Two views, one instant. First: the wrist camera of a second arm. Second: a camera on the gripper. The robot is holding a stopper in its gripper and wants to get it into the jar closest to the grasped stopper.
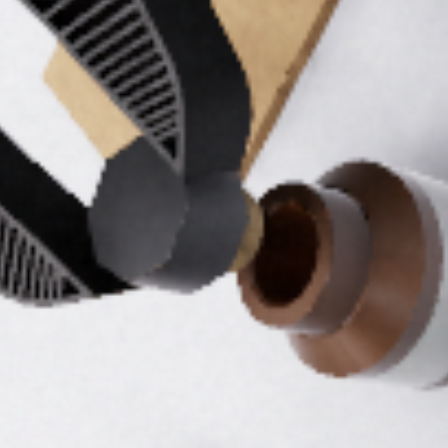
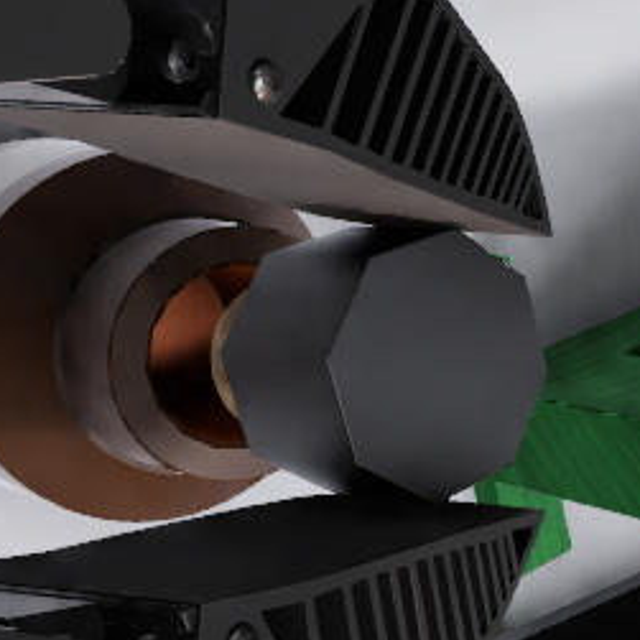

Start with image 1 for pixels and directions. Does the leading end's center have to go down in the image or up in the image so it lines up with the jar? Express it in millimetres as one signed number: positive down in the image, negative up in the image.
3

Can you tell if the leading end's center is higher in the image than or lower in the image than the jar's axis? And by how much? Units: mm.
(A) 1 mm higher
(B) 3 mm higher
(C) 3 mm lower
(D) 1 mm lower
B

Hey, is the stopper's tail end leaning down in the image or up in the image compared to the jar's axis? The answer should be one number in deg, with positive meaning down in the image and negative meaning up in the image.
-1

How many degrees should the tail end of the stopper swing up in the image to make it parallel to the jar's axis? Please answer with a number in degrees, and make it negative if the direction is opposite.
-1

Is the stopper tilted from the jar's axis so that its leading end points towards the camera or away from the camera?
Away

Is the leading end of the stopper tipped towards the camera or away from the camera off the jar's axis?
Away

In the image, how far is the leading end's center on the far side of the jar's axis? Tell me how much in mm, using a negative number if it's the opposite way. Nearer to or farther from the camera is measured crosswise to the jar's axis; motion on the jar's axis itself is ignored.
2

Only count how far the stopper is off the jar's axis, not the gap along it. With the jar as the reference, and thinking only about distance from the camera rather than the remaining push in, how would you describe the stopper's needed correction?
Closer to the camera
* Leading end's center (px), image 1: (232, 230)
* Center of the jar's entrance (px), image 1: (281, 254)
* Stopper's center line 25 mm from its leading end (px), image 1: (149, 210)
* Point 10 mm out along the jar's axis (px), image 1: (247, 246)
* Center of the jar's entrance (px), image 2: (244, 354)
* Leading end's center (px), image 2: (281, 356)
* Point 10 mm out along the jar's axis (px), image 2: (287, 364)
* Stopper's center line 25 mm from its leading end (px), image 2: (422, 364)
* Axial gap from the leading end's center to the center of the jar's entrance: 14 mm
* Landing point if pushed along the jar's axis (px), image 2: (221, 343)
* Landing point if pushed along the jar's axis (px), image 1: (278, 240)
